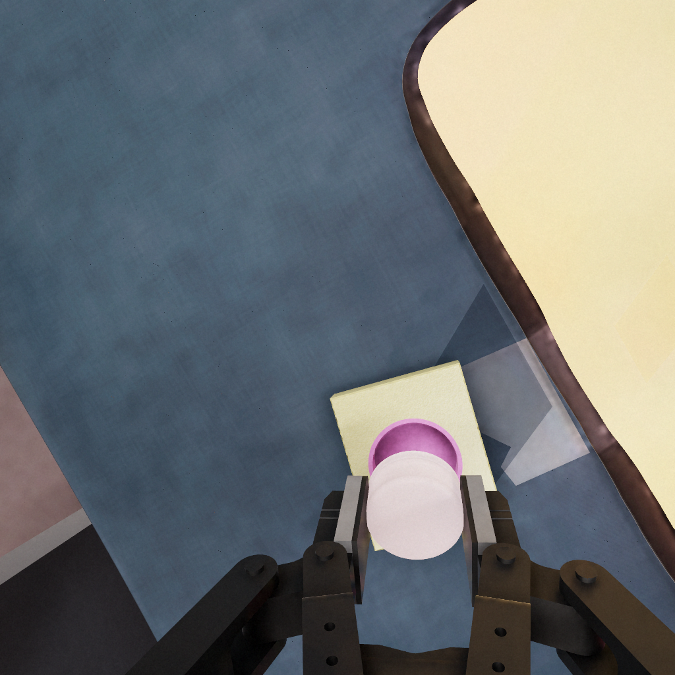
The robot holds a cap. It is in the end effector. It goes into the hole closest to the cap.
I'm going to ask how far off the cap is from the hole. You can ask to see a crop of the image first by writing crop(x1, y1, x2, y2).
crop(330, 380, 510, 560)
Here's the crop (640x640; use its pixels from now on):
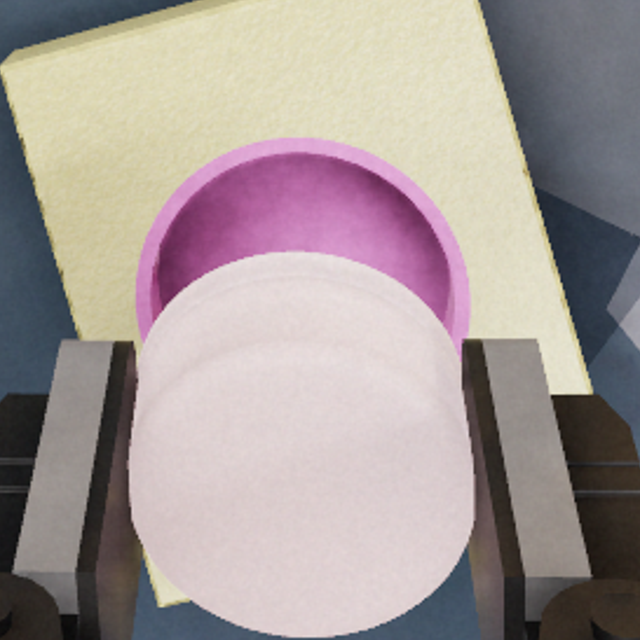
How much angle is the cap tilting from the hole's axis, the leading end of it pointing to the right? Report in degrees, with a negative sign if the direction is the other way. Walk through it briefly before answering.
Leading end at (298, 394)
10 mm back along its center line: (299, 455)
If it were straight, that would be at (297, 427)
The difference has a component of 3.4 px to the right
At about 10.83 px/mm, that's 3.4 / 10.83 = 0.3 mm
Its rear end leans asin(0.3 / 10) = 2° that way, so its leading end points to the left
Final answer: -2
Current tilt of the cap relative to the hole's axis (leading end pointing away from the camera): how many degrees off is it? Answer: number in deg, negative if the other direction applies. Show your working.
If it were straight, the cap would be seen about 18° from end-on
It's seen about 34° from end-on
Its rear end leans 34 - 18 = 16° further from the camera, so its leading end points nearer to the camera
Final answer: -16
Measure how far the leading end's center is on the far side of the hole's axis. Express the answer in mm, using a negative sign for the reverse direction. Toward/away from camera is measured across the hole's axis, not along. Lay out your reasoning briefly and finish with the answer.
Leading end at (298, 394), hole at (301, 301)
Gap along the axis ≈ 34.5 mm
Pushed straight in, it lands at (303, 298)
Its miss has a component of 2.5 px nearer to the camera
Scale that way ≈ 8.59 px/mm
Offset = 2.5 / 8.59 = 0.3 mm
Final answer: -0.3
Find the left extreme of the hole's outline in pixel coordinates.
(150, 289)
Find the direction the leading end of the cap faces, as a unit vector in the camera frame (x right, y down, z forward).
[0.12, -0.33, 0.94]
